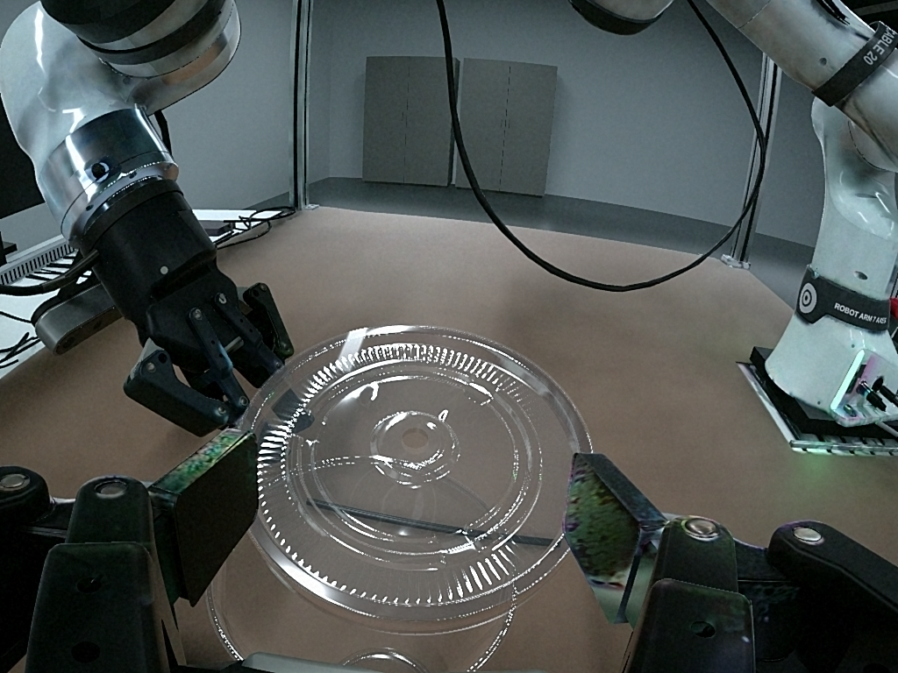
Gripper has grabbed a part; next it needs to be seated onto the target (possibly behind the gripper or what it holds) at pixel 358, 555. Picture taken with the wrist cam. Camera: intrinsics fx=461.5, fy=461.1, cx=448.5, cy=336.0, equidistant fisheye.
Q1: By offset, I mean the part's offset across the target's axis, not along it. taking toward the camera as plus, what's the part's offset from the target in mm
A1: -14.0 mm
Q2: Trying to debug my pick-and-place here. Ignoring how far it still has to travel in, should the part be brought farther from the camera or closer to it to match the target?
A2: Closer
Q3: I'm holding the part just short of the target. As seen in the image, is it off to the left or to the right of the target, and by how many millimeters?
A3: To the right, 17.5 mm
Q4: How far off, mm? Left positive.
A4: -17.5 mm
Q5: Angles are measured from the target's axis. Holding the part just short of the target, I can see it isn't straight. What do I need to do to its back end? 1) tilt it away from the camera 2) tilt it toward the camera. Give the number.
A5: 1
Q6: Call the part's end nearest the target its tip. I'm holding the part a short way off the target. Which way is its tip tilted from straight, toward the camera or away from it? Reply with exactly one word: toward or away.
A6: away
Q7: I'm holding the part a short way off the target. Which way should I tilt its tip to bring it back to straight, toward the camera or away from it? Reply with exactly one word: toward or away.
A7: toward
